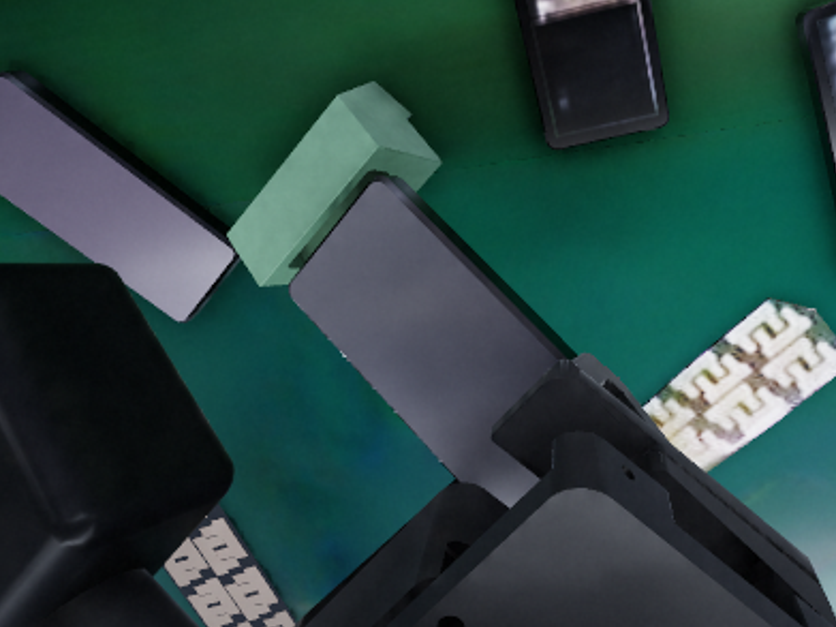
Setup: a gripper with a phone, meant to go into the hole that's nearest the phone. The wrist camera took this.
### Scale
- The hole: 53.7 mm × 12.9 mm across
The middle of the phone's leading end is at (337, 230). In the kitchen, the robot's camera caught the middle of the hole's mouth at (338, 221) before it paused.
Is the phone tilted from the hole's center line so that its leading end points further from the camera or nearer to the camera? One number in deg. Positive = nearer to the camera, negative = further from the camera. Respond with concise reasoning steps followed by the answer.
If it were straight, the phone would be seen about 62° from end-on
It's seen about 69° from end-on
Its back end leans 69 - 62 = 7° further from the camera, so its leading end points nearer to the camera
=> 7

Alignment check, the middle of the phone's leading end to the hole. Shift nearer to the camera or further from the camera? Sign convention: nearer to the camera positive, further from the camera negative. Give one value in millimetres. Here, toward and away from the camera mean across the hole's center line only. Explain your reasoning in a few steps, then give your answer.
Leading end at (337, 230), hole at (338, 221)
Gap along the axis ≈ 20.8 mm
Pushed straight in, it lands at (304, 185)
Its miss has a component of 48.6 px nearer to the camera
Scale that way ≈ 1.46 px/mm
Offset = 48.6 / 1.46 = 33.3 mm
=> -33.3

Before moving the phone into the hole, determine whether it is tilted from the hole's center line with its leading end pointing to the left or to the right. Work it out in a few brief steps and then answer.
Leading end at (337, 230)
50 mm back along its center line: (442, 341)
If it were straight, that would be at (424, 351)
The difference has a component of 20.7 px to the right
At about 3.38 px/mm, that's 20.7 / 3.38 = 6.1 mm
Its back end leans asin(6.1 / 50) = 7° that way, so its leading end points to the left
=> Left

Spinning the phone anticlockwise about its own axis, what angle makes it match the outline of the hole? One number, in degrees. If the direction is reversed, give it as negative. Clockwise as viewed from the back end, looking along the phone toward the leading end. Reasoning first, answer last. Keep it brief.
Across its leading end, its midline runs from (293, 284) to (383, 172)
Matched to the hole, that would run from (294, 284) to (382, 172)
So it's rolled about 1° clockwise
=> 1

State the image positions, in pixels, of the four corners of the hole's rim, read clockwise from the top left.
(369, 168), (391, 173), (309, 268), (285, 268)

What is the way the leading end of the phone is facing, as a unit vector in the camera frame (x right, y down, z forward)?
[-0.71, -0.69, 0.17]
